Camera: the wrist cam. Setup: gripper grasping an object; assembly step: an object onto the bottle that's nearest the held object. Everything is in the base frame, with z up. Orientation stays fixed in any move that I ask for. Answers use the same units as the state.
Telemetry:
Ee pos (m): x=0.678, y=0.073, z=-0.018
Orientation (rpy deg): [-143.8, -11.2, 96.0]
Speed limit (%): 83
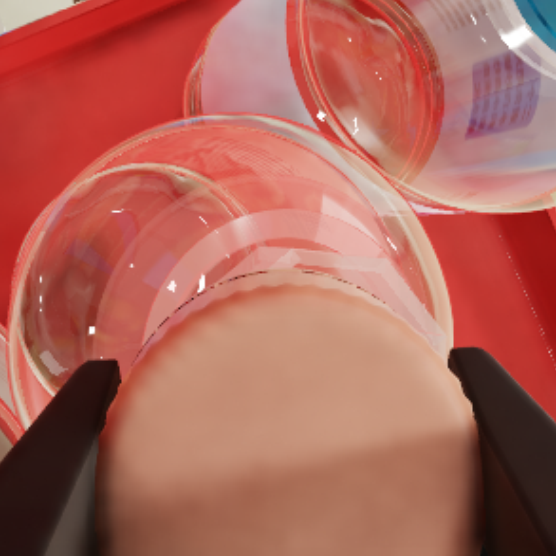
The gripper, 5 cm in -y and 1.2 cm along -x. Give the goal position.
x=0.666, y=0.023, z=-0.018
